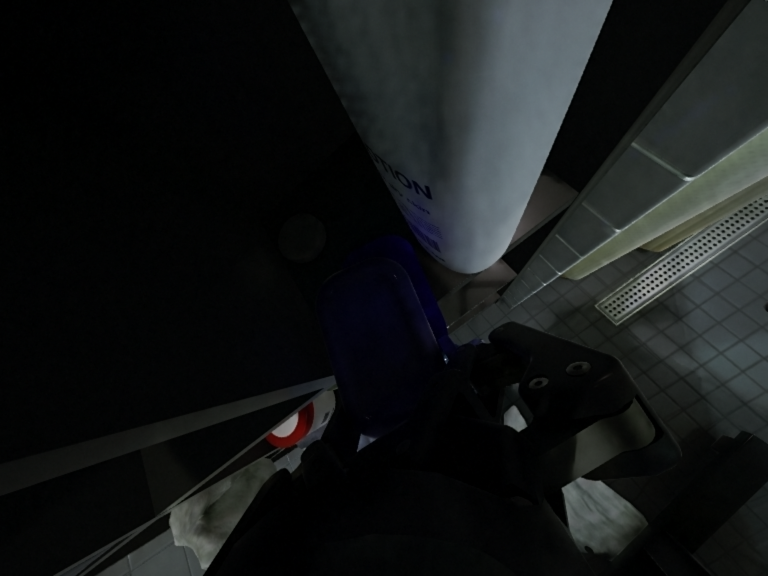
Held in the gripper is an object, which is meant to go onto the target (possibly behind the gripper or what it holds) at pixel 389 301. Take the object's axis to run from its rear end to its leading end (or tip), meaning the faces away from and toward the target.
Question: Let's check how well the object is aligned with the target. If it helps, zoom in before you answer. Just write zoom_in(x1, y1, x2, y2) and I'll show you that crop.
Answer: zoom_in(270, 160, 630, 520)
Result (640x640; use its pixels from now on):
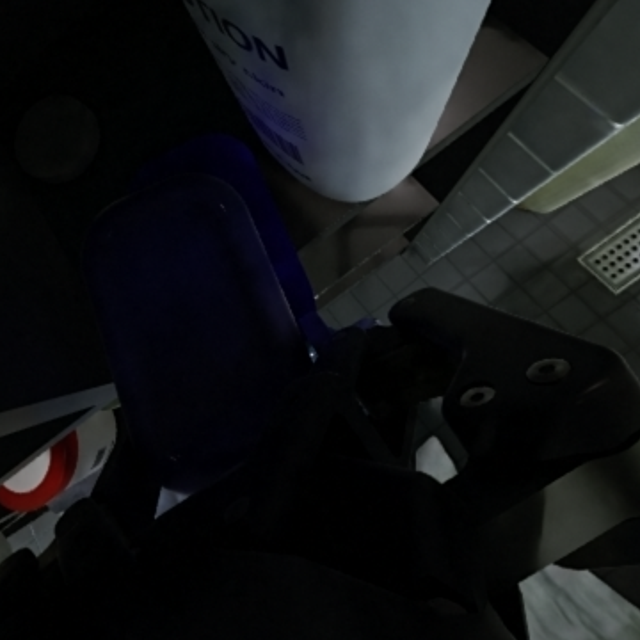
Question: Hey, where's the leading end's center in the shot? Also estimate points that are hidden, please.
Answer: [192, 322]
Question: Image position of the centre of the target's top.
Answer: [211, 250]
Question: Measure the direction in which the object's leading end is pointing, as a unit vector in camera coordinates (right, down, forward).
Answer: [0.22, 0.21, 0.95]
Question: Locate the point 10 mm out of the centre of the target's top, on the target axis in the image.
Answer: [204, 247]
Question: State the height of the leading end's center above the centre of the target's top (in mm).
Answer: 35.9 mm
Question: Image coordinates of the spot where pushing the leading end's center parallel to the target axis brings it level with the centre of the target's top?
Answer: [219, 322]
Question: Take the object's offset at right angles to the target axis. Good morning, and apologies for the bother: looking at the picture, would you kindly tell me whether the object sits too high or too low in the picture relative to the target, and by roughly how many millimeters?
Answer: Too low, by 29.9 mm
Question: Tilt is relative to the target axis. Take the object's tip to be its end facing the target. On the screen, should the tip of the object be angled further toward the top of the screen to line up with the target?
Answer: Yes
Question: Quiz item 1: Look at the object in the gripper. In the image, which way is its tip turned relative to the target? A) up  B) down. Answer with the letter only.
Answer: B
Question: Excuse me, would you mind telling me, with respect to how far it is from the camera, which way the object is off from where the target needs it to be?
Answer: Too near the camera
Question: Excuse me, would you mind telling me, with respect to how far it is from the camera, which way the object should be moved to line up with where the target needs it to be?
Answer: Farther from the camera
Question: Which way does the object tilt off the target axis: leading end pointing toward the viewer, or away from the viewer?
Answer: away
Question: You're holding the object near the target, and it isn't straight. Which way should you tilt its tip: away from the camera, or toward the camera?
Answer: toward
